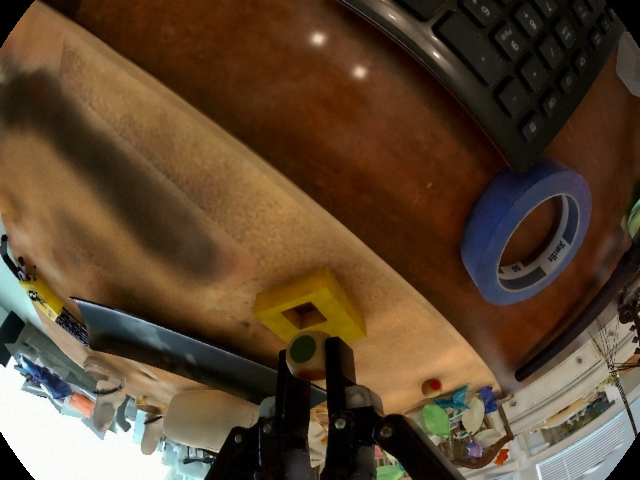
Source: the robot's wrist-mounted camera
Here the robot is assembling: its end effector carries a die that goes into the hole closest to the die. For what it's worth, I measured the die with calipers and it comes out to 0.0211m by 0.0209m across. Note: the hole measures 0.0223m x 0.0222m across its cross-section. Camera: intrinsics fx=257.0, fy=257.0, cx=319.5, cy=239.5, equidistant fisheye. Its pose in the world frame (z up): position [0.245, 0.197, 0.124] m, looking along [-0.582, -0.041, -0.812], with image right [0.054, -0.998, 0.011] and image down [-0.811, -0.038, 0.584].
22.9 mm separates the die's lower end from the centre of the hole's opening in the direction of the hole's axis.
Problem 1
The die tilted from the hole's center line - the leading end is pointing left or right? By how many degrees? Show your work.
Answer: Leading end at (313, 338)
20 mm back along its center line: (312, 373)
If it were straight, that would be at (313, 371)
The difference has a component of 0.0 px left
At about 2.04 px/mm, that's 0.0 / 2.04 = 0.0 mm
Its tail end leans asin(0.0 / 20) = 0° that way
=> 0°
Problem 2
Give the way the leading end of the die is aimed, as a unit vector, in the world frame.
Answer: [0.08, 0.00, -1.00]
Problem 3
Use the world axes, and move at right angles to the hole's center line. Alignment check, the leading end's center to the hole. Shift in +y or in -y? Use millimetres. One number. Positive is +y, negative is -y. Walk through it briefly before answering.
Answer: Move right ≈ -5.5 mm, along [0.01, -1.00, 0.00]
Move away from the camera ≈ 10.6 mm, along [-1.00, -0.01, 0.00]
y: -5.5 × -1.0 + 10.6 × -0.01 = 5.4 mm
=> 5.4
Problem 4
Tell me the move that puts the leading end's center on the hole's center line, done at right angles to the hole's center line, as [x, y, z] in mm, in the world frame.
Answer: [-10.6, 5.4, 0.0]
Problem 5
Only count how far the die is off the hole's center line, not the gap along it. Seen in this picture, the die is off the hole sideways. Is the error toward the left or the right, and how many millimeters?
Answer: Toward the right, 5.5 mm
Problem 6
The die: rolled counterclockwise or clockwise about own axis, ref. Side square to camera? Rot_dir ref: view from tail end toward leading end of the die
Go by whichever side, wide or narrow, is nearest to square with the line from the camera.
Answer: Counterclockwise
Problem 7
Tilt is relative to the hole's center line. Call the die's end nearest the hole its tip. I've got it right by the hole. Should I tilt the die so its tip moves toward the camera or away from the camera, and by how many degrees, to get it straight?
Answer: Tip away from the camera, 4°
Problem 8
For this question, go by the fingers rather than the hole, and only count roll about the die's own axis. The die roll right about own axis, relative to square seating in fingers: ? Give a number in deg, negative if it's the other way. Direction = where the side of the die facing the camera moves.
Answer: 1
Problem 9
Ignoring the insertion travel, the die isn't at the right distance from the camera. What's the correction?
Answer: Move it farther from the camera.
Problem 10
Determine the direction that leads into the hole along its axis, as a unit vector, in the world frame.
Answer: [0.00, 0.00, -1.00]
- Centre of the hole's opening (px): (304, 316)
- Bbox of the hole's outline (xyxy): [279, 301, 328, 330]
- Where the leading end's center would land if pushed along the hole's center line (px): (313, 306)
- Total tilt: 4°
